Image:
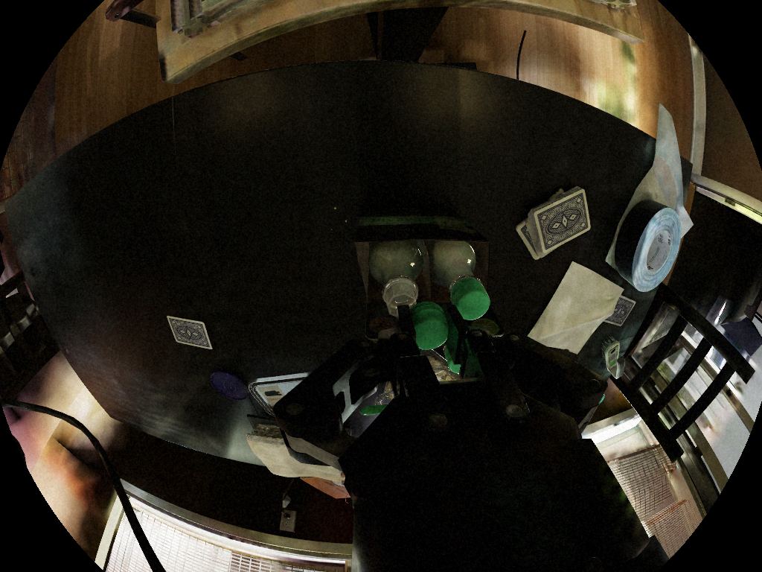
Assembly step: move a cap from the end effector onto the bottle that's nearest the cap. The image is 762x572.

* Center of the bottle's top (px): (402, 306)
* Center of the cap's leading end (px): (424, 317)
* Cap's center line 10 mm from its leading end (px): (427, 326)
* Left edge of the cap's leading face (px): (406, 321)
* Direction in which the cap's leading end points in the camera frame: [-0.02, -0.50, 0.87]
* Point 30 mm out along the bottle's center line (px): (406, 335)
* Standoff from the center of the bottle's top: 10.2 mm
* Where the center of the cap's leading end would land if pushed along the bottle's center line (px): (422, 308)
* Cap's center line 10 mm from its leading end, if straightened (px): (427, 326)

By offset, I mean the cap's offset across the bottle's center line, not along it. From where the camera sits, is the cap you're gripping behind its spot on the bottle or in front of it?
Behind

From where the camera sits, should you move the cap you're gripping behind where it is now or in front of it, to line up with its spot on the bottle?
In front
